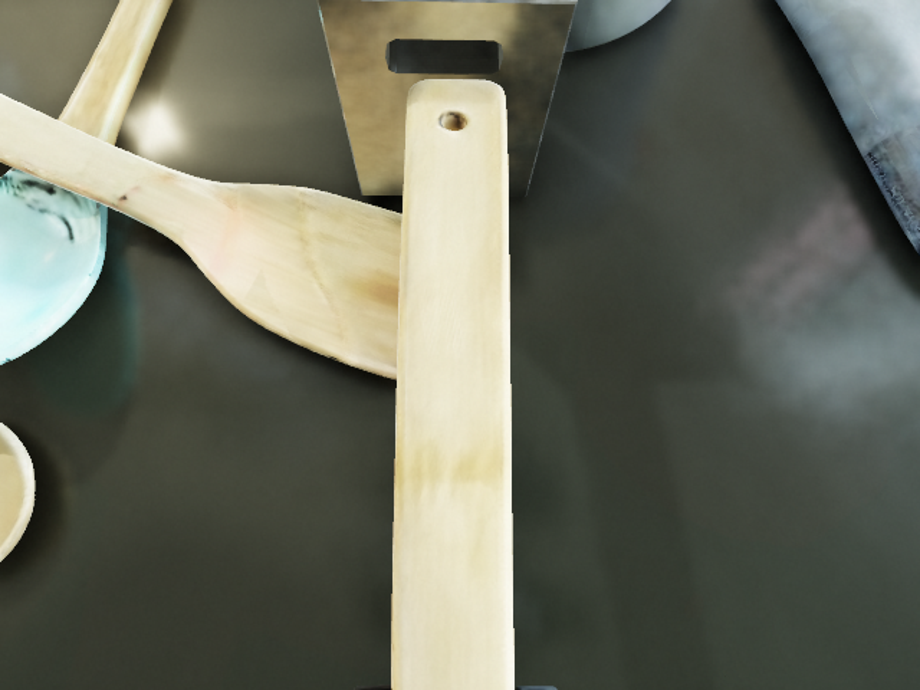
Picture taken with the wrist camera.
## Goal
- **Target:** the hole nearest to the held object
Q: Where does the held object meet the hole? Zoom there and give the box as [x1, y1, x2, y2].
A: [230, 0, 690, 460]
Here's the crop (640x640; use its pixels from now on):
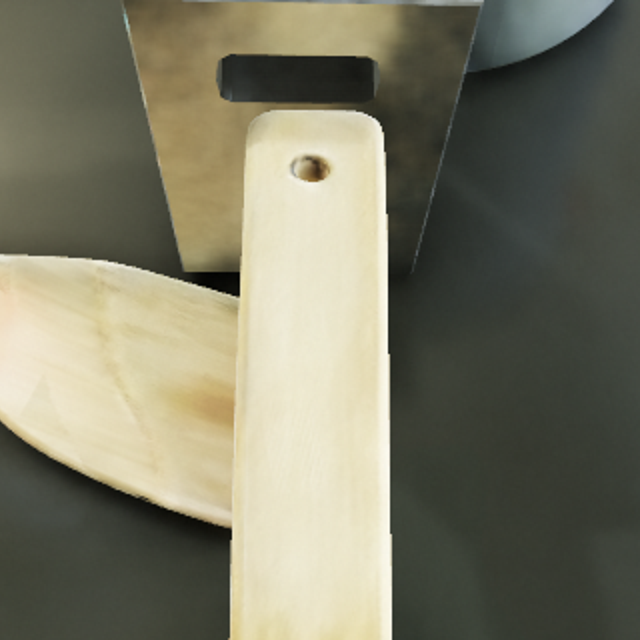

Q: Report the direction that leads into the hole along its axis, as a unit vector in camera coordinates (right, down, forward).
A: [-0.01, -0.96, 0.27]

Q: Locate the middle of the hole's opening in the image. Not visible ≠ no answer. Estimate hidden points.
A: (297, 80)

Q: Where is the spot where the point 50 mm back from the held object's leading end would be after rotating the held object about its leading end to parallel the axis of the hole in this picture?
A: (317, 360)

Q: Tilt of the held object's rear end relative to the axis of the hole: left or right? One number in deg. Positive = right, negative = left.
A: -1

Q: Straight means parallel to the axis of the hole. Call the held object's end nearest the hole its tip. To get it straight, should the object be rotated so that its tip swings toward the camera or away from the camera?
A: Toward the camera

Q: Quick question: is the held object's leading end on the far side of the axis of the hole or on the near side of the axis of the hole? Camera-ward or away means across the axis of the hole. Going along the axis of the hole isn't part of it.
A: Far side

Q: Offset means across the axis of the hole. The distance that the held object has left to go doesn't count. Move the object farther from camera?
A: No

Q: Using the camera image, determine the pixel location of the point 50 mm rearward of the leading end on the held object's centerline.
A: (314, 332)

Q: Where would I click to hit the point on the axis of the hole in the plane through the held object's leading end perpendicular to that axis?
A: (298, 103)

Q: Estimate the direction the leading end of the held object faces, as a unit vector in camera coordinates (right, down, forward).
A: [0.00, -0.89, 0.45]

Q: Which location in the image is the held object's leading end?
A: (315, 121)

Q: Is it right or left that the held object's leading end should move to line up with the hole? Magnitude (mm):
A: Left, 3.2 mm

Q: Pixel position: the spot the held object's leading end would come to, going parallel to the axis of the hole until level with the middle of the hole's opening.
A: (314, 98)

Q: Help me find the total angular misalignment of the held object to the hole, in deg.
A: 11°
